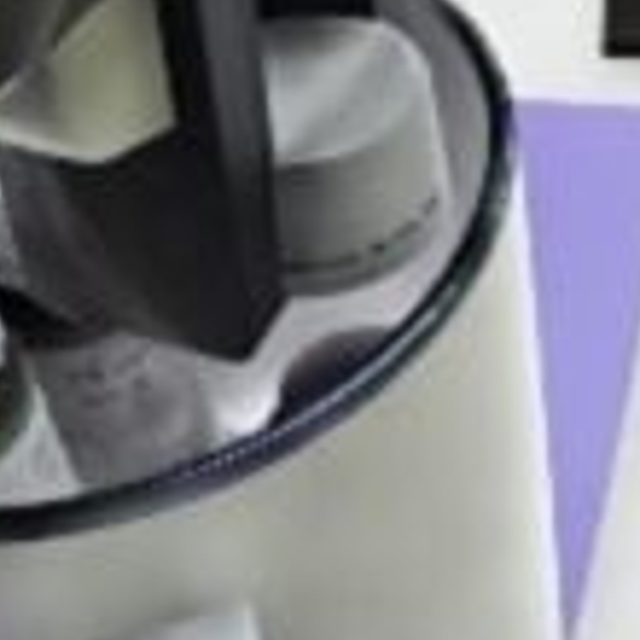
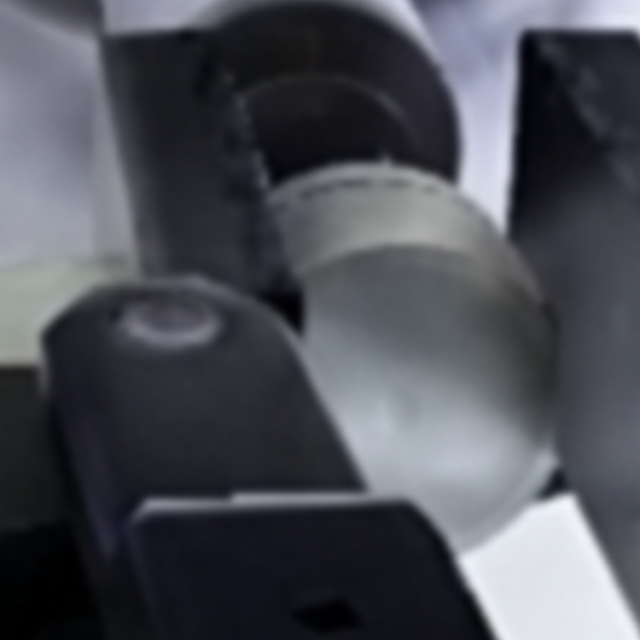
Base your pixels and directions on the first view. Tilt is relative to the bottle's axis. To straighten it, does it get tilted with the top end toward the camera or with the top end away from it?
Top toward
